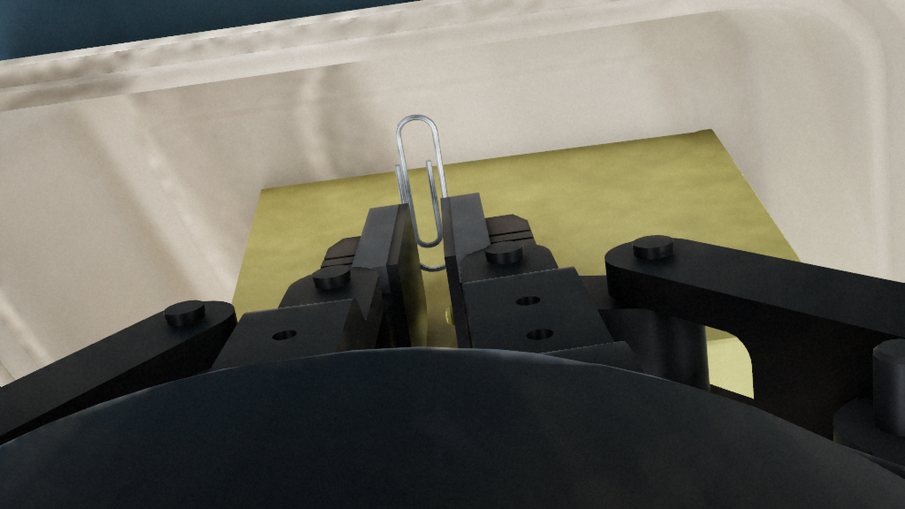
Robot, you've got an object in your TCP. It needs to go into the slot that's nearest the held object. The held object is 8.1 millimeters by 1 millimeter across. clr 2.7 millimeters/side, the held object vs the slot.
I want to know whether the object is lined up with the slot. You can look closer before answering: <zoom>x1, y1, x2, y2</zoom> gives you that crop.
<zoom>300, 100, 570, 370</zoom>
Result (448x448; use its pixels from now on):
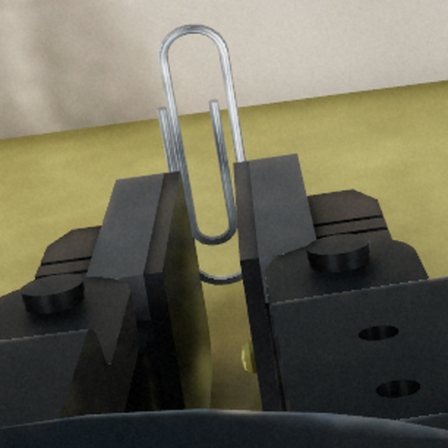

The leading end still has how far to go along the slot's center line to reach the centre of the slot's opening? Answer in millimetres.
8 mm

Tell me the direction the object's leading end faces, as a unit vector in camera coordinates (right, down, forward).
[0.13, 0.85, 0.52]

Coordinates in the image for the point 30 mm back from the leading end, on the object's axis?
[184, 25]

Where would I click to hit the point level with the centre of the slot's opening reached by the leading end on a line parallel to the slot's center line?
[237, 347]

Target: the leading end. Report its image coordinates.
[227, 284]

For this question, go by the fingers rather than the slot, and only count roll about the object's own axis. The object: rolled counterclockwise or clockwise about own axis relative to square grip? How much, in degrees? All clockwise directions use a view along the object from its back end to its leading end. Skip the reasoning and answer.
0°

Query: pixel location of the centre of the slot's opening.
[303, 349]

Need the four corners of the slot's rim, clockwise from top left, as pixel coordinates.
[240, 341], [362, 325], [368, 358], [242, 374]

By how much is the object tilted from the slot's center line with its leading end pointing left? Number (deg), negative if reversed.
0

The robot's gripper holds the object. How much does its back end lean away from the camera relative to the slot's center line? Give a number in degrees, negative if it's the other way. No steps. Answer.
-1

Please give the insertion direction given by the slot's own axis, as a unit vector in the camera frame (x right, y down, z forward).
[0.12, 0.85, 0.51]

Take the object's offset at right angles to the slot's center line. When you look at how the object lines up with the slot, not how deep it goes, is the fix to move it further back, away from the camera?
No

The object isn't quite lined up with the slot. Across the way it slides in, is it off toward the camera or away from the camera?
away

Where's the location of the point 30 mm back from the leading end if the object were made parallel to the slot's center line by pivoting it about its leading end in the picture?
[186, 23]
